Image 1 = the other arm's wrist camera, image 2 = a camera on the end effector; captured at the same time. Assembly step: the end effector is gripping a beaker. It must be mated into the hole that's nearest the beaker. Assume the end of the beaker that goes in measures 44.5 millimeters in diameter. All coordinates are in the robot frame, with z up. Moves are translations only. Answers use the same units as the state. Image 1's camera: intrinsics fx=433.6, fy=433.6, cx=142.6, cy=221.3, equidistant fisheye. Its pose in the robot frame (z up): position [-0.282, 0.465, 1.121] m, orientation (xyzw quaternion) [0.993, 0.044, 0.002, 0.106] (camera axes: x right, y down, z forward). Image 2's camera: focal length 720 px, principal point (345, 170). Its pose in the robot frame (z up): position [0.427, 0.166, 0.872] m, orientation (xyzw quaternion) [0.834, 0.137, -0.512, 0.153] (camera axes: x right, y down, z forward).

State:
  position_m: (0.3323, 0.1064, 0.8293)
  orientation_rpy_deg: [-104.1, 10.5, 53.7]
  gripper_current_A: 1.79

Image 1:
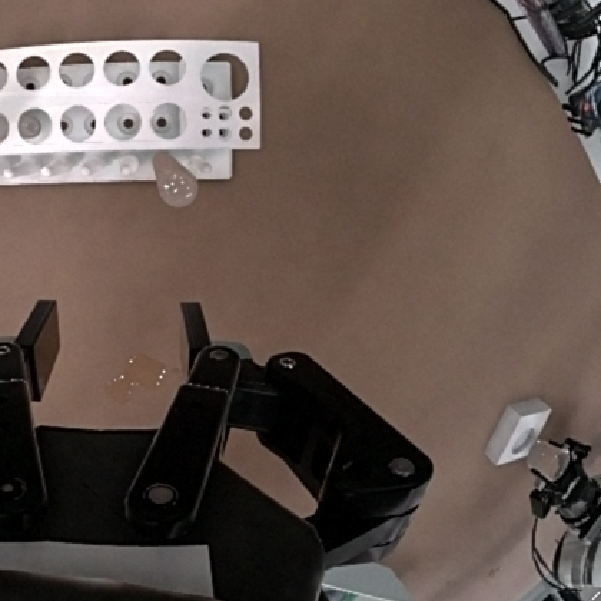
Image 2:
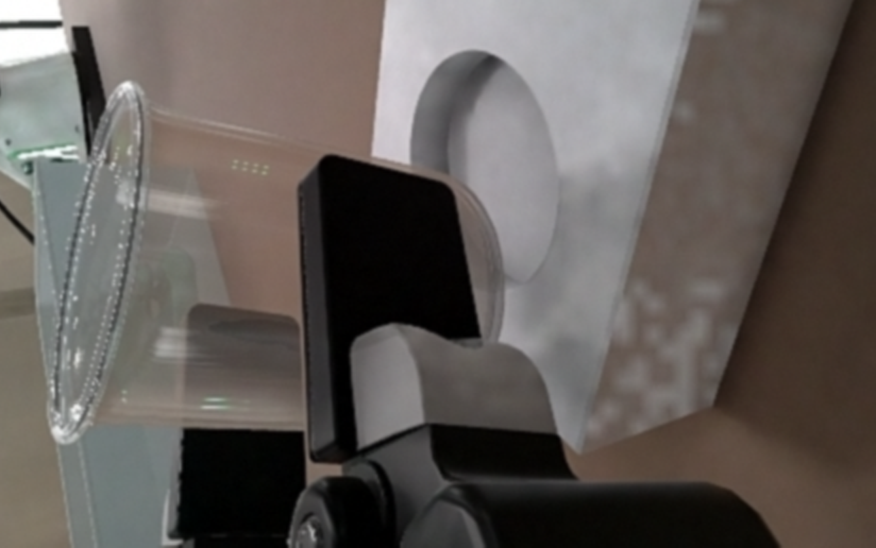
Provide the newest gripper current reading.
1.79 A
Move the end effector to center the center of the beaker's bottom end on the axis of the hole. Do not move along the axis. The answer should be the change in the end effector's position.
(-0.0206, 0.0131, 0.0000)
